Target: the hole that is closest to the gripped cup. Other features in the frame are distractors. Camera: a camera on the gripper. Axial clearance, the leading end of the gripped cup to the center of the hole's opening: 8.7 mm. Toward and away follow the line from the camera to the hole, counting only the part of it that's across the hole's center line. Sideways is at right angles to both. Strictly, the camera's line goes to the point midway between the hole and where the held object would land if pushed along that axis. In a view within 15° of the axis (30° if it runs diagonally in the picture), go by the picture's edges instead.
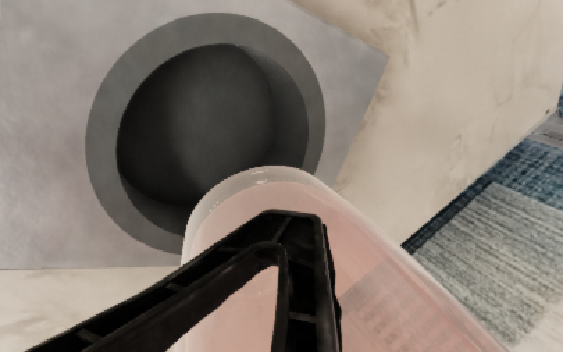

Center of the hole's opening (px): [225, 153]
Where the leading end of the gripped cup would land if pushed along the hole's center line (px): [252, 218]
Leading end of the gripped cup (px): [261, 228]
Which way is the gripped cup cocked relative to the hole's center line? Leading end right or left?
Right
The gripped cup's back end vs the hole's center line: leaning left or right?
Left
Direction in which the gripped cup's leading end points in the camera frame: [-0.30, -0.59, 0.75]
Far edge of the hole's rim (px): [274, 208]
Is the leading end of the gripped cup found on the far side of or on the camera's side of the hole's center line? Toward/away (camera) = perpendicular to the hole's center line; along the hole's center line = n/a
Far side
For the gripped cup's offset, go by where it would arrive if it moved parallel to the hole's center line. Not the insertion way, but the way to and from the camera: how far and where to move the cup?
32 mm closer to the camera
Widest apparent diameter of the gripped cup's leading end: 150 px
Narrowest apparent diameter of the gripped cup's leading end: 109 px
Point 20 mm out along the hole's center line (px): [248, 175]
